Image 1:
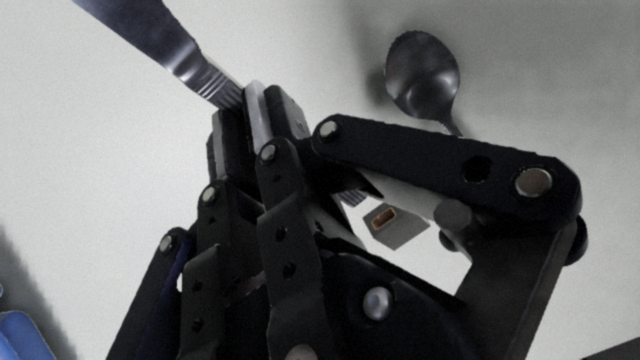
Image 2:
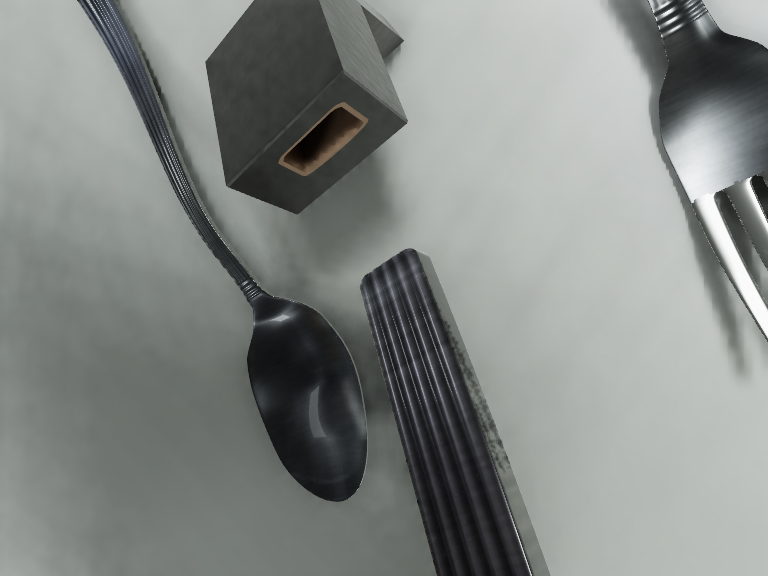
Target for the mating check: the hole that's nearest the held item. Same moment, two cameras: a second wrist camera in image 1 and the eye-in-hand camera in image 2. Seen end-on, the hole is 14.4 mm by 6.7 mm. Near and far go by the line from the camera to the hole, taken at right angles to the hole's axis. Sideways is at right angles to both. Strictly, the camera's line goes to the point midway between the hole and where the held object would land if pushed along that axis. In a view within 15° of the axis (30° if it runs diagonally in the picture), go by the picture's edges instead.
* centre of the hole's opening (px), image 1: (383, 218)
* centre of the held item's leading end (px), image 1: (358, 200)
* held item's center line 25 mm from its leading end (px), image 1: (337, 183)
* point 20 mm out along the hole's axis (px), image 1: (369, 208)
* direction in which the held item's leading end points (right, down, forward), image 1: [0.53, 0.40, 0.75]
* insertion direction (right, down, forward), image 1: [0.54, 0.38, 0.75]
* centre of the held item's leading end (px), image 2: (391, 265)
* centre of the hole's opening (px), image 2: (322, 142)
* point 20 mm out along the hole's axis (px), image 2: (351, 239)
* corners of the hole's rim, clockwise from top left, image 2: (280, 160), (338, 104), (366, 124), (309, 174)
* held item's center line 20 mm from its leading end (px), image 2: (431, 390)
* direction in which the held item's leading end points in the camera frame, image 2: [-0.26, -0.88, 0.40]
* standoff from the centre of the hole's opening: 24.2 mm
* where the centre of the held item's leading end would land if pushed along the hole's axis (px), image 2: (353, 149)
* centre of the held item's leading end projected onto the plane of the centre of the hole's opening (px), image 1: (376, 213)
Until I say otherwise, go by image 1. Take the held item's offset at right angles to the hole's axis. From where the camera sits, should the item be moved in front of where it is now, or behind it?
in front
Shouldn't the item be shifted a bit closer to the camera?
Yes
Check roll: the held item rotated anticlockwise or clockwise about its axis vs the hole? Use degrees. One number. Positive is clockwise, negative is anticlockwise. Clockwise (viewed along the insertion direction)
-1
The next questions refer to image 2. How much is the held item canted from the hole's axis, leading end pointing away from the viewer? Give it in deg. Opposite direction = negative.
-1
